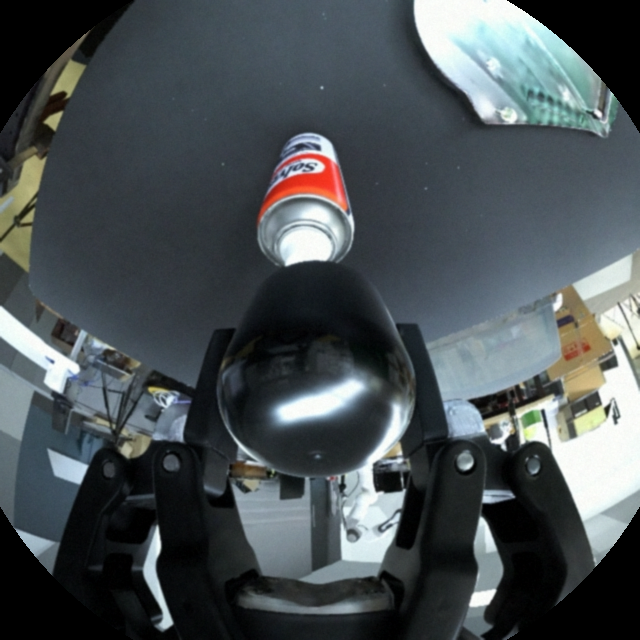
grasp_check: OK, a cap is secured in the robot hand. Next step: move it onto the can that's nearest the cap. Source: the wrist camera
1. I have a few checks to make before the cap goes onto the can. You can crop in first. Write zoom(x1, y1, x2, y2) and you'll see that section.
zoom(210, 150, 580, 520)
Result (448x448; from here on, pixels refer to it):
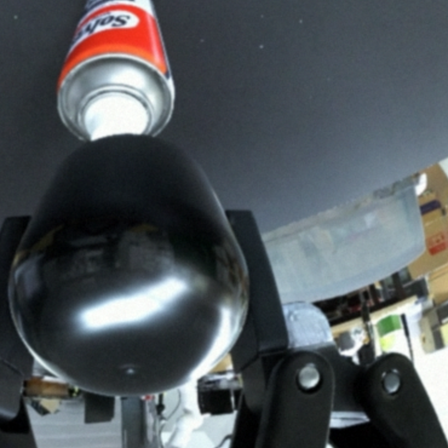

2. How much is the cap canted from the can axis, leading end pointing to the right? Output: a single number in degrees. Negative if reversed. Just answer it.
1

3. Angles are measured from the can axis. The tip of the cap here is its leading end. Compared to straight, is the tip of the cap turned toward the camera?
No

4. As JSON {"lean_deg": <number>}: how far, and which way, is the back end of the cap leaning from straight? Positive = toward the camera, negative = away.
{"lean_deg": 25}

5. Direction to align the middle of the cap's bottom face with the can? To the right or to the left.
left
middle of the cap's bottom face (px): (129, 217)
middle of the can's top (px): (113, 141)
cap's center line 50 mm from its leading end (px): (129, 359)
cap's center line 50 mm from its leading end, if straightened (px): (132, 388)
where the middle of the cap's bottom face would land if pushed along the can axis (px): (128, 143)
